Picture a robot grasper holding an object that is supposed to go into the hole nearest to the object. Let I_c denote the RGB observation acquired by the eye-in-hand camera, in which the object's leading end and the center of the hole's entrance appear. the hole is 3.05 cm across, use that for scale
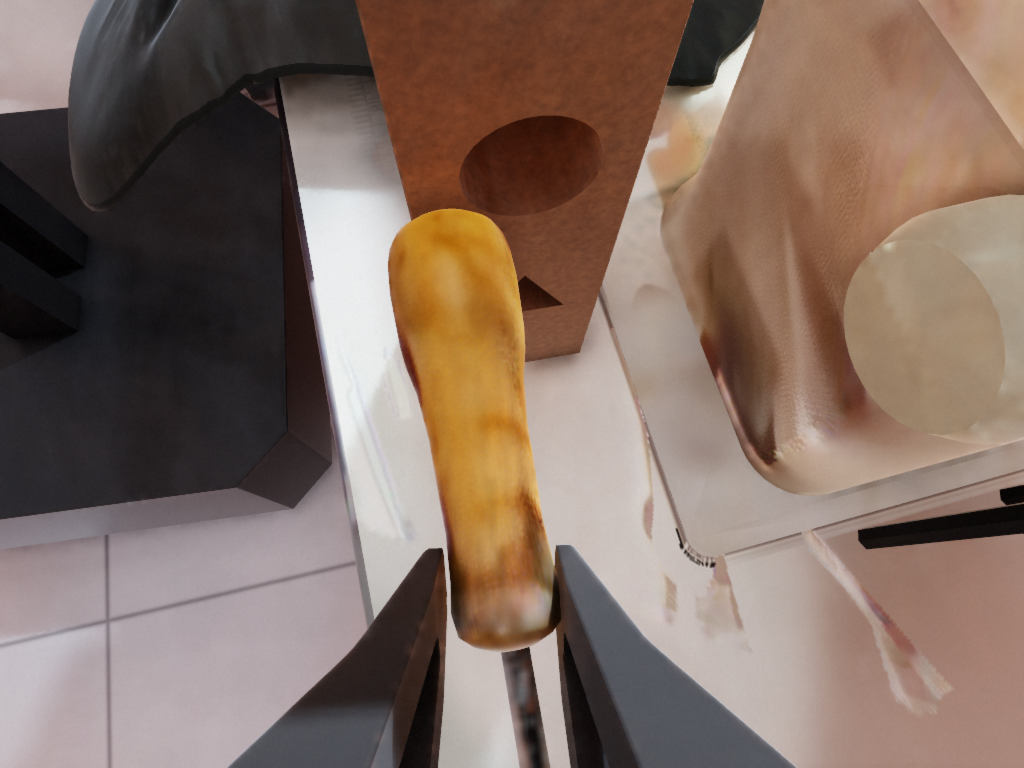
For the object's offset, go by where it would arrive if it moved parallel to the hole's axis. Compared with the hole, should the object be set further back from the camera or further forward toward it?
Further forward
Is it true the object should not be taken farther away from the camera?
Yes
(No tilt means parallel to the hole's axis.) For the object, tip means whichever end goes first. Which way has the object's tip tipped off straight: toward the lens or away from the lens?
Toward the lens, by 3.4°.
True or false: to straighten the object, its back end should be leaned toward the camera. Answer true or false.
true
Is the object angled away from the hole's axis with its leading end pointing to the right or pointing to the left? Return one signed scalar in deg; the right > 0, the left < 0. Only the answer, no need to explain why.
+0.9
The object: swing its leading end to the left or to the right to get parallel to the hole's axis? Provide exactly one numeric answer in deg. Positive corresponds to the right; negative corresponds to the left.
-0.9
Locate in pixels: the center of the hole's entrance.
(531, 171)
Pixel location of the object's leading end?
(443, 225)
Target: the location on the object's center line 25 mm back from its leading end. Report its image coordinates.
(462, 337)
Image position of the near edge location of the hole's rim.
(527, 117)
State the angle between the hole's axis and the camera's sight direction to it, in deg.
53.0°
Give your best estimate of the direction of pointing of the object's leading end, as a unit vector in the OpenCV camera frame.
[-0.17, -0.95, 0.26]
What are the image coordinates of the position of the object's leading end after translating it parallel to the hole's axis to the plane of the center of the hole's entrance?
(438, 196)
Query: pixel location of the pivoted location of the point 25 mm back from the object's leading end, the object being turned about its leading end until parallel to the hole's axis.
(463, 334)
